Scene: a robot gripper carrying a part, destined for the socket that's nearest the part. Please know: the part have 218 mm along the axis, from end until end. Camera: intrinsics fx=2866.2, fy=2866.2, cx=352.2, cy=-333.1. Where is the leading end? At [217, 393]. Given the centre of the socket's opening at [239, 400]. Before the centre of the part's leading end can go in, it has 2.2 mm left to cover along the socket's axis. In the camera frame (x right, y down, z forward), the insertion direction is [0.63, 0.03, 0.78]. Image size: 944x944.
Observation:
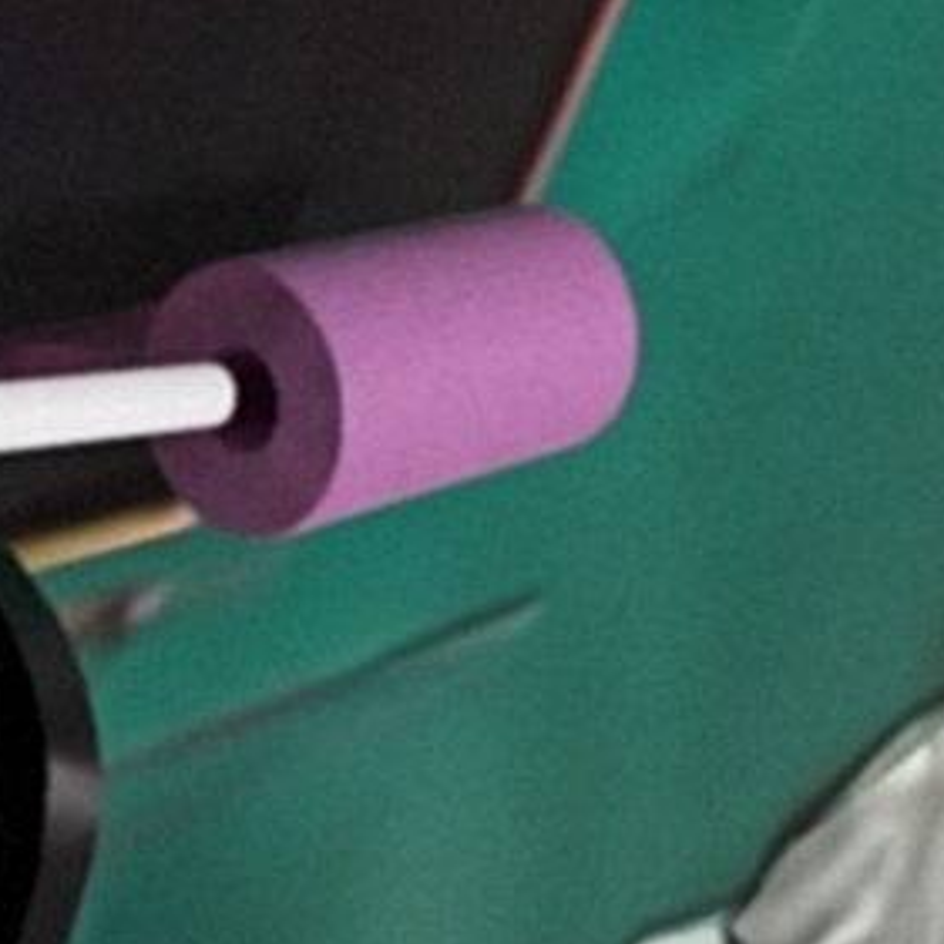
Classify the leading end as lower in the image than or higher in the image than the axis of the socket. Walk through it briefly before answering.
Leading end at [217, 393], socket at [239, 400]
Gap along the axis ≈ 2.2 mm
Pushed straight in, it lands at [234, 389]
Its miss has a component of 11.9 px toward the top of the picture
Scale that way ≈ 12.72 px/mm
Offset = 11.9 / 12.72 = 0.9 mm
=> higher
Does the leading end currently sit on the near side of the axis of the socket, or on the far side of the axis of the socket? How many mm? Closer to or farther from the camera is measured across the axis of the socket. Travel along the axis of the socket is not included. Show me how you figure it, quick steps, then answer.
Leading end at [217, 393], socket at [239, 400]
Gap along the axis ≈ 2.2 mm
Pushed straight in, it lands at [234, 389]
Its miss has a component of 2.1 px to the far side
Scale that way ≈ 9.16 px/mm
Offset = 2.1 / 9.16 = 0.2 mm
=> far side, 0.2 mm
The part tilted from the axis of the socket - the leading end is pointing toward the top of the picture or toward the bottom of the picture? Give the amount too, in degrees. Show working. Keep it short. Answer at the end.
Leading end at [217, 393]
10 mm back along its center line: [131, 402]
If it were straight, that would be at [131, 414]
The difference has a component of 11.8 px toward the top of the picture
At about 13.24 px/mm, that's 11.8 / 13.24 = 0.9 mm
Its back end leans asin(0.9 / 10) = 5° that way, so its leading end points toward the bottom of the picture
=> down, 5°
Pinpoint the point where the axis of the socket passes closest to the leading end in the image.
[221, 404]
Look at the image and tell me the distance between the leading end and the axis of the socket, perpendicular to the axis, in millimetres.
1.0 mm
